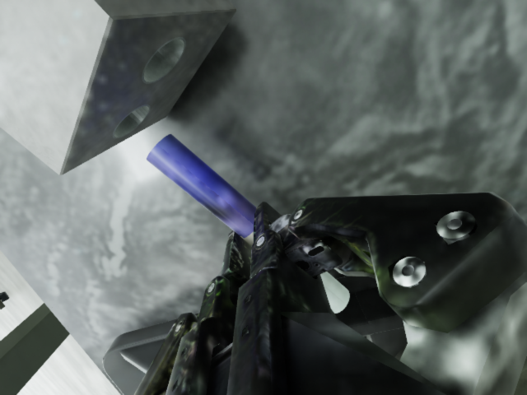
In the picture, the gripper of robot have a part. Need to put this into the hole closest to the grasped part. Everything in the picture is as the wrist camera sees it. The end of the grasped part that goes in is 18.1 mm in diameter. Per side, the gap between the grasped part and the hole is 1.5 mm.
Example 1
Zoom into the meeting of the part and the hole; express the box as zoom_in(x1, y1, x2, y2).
zoom_in(70, 40, 270, 240)
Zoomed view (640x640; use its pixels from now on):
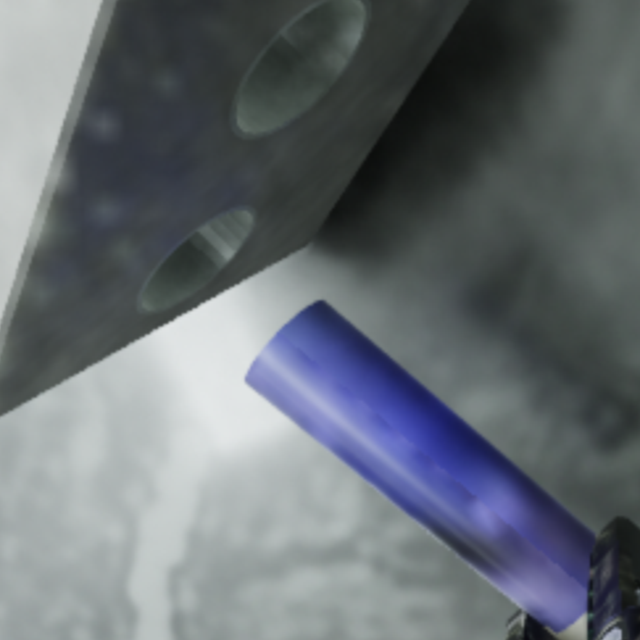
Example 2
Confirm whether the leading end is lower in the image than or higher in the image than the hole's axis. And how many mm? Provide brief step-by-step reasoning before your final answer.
Leading end at (283, 340), hole at (198, 261)
Gap along the axis ≈ 16.3 mm
Pushed straight in, it lands at (199, 260)
Its miss has a component of 0.9 px toward the top of the picture
Scale that way ≈ 6.71 px/mm
Offset = 0.9 / 6.71 = 0.1 mm
=> Higher, 0.1 mm
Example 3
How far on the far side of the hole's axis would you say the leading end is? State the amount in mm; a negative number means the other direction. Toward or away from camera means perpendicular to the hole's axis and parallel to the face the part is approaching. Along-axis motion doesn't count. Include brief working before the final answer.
Leading end at (283, 340), hole at (198, 261)
Gap along the axis ≈ 16.3 mm
Pushed straight in, it lands at (199, 260)
Its miss has a component of 0.5 px nearer to the camera
Scale that way ≈ 2.11 px/mm
Offset = 0.5 / 2.11 = 0.2 mm
=> -0.2
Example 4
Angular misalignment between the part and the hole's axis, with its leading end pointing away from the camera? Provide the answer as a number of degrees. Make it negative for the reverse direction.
4
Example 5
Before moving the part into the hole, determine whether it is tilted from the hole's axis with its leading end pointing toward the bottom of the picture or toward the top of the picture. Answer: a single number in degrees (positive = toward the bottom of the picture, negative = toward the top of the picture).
5
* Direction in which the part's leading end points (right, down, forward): [-0.75, -0.64, -0.18]
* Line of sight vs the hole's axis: 74°
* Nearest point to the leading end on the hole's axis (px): (283, 341)
